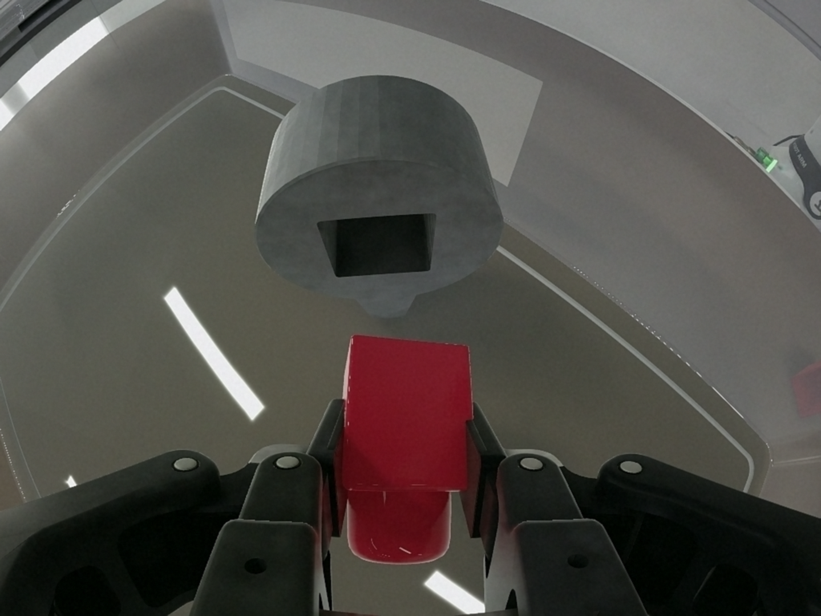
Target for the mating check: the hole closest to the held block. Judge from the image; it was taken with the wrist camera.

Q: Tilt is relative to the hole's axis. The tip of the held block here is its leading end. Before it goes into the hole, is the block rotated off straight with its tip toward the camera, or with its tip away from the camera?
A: It's rotated with its tip away from the camera.

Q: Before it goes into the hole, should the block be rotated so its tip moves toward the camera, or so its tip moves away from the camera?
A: It should be rotated so its tip moves toward the camera.

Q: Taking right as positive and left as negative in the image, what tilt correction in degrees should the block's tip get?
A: -5°

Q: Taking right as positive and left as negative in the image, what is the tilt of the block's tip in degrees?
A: 5°

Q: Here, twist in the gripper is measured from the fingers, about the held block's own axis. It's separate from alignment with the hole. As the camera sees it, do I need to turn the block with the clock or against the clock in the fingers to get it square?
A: against

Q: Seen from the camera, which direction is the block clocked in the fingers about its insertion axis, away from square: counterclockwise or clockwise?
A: clockwise

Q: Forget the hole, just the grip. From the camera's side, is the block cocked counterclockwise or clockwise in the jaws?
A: clockwise

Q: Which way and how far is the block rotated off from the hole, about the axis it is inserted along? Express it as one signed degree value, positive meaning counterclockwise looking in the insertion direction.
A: -13°

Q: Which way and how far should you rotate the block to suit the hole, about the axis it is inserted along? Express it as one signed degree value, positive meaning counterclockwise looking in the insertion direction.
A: +13°

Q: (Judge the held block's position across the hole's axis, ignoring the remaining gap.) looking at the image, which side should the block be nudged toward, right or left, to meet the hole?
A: left

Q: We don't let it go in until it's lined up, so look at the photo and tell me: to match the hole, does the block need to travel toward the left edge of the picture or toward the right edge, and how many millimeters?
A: Toward the left edge, 4 mm

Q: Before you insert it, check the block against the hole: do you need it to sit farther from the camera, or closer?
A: Closer

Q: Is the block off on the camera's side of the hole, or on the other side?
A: the other side

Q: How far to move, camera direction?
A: 9 mm toward the camera.
